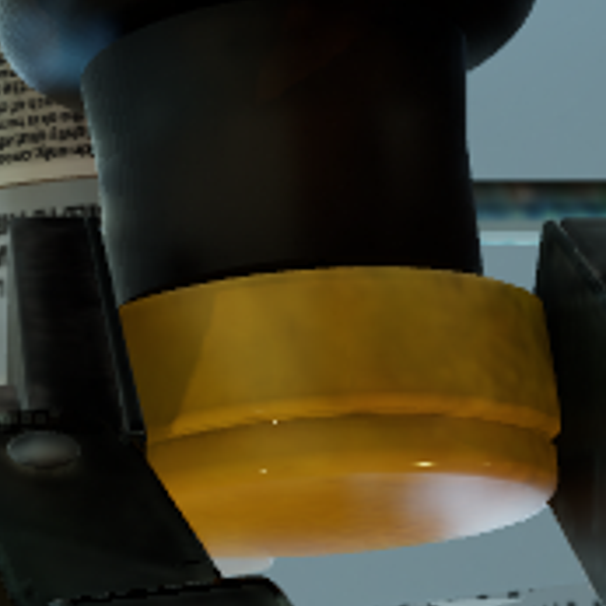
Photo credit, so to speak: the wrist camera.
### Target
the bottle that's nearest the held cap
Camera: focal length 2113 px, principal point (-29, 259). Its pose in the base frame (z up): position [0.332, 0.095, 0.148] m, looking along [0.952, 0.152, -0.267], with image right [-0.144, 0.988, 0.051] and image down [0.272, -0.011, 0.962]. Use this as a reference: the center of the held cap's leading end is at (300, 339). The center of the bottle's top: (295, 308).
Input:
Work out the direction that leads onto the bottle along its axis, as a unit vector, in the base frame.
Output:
[0.00, 0.00, -1.00]
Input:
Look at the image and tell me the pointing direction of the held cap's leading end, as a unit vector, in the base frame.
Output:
[0.04, 0.01, -1.00]
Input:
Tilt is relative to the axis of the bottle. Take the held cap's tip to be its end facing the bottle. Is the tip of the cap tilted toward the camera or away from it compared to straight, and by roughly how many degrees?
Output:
Away from the camera, 2.2°
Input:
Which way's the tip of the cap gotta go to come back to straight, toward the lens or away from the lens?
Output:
Toward
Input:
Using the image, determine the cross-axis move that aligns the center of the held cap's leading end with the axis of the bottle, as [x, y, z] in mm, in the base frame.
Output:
[1.6, 0.3, 0.0]
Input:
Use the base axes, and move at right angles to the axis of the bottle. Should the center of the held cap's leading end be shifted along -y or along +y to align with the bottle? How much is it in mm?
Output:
0.3 mm +y
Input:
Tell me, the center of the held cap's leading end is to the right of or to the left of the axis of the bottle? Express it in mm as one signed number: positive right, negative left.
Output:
0.2
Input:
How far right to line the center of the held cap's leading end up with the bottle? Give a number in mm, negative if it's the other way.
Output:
-0.2
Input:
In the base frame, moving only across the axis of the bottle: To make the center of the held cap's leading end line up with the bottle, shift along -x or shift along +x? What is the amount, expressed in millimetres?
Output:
1.6 mm +x
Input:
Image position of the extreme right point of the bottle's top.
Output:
(487, 291)
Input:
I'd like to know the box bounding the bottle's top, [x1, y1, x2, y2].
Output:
[108, 258, 485, 352]
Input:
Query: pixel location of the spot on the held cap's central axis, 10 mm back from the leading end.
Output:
(311, 456)
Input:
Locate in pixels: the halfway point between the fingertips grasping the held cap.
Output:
(307, 325)
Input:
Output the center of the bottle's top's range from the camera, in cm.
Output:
18.1 cm
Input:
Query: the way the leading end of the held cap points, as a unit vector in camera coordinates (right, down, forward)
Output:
[-0.04, -0.95, 0.30]
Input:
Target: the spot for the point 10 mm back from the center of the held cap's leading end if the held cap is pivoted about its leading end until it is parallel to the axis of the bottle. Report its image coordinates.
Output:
(312, 457)
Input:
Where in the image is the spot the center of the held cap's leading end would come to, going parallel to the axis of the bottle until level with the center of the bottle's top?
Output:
(297, 304)
